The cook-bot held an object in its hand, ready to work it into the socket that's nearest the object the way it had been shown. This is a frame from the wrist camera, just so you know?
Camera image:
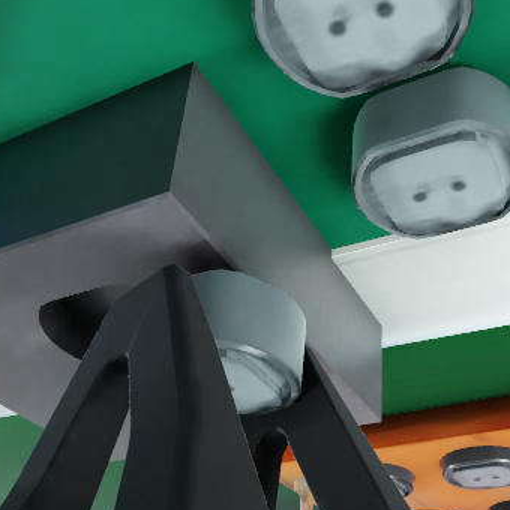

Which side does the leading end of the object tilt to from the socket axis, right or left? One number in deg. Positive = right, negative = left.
0.4
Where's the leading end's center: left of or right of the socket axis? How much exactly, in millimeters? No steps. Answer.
Right, 14.7 mm
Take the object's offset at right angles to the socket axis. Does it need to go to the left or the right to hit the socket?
left
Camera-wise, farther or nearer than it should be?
Nearer
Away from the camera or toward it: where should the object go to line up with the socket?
Away from it
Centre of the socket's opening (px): [128, 334]
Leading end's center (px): [219, 314]
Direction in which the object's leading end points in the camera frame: [0.09, -0.87, 0.48]
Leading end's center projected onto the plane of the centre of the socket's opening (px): [223, 283]
